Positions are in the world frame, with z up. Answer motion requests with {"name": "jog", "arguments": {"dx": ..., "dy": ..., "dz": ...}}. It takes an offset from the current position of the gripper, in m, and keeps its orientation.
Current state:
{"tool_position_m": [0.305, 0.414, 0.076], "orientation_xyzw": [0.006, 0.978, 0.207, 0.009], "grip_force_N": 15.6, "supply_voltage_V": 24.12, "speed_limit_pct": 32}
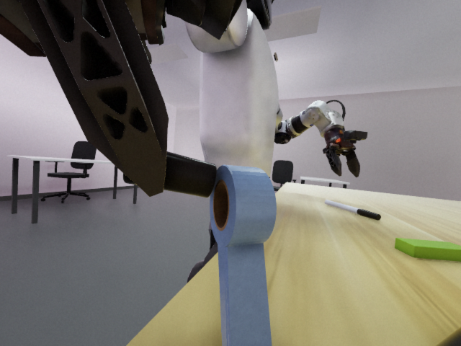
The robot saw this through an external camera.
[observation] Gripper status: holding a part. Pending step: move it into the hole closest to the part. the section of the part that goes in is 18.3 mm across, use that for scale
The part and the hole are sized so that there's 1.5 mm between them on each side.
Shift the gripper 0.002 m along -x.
{"name": "jog", "arguments": {"dx": -0.002, "dy": 0.000, "dz": 0.000}}
